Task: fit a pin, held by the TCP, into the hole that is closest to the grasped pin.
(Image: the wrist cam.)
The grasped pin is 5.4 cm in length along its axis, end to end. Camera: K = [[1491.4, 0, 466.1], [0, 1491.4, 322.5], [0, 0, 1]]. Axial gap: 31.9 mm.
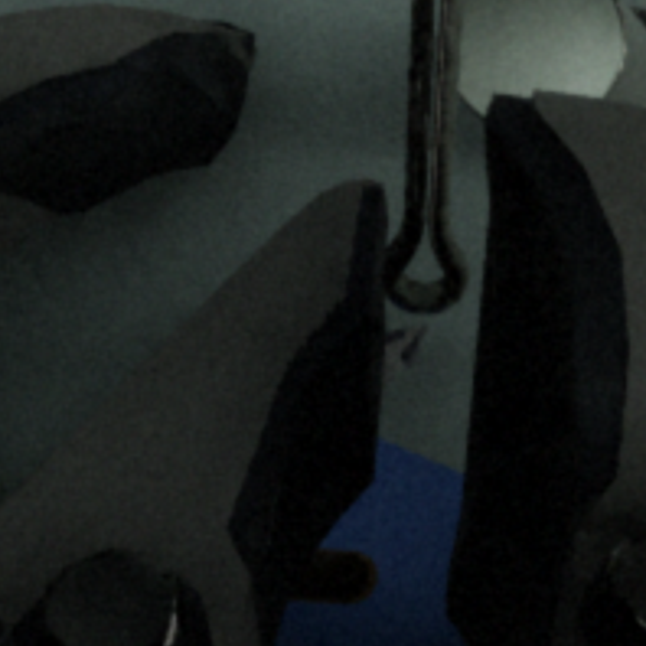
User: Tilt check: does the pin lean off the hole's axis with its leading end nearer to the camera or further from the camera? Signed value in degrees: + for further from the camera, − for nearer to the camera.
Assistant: 4
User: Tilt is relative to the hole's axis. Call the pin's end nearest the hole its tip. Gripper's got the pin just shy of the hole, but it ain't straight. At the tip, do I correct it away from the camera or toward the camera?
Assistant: Toward
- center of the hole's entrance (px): [316, 574]
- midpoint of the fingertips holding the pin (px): [427, 208]
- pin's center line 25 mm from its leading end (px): [434, 54]
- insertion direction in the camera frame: [-0.06, 0.83, 0.55]
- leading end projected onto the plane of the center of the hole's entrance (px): [409, 576]
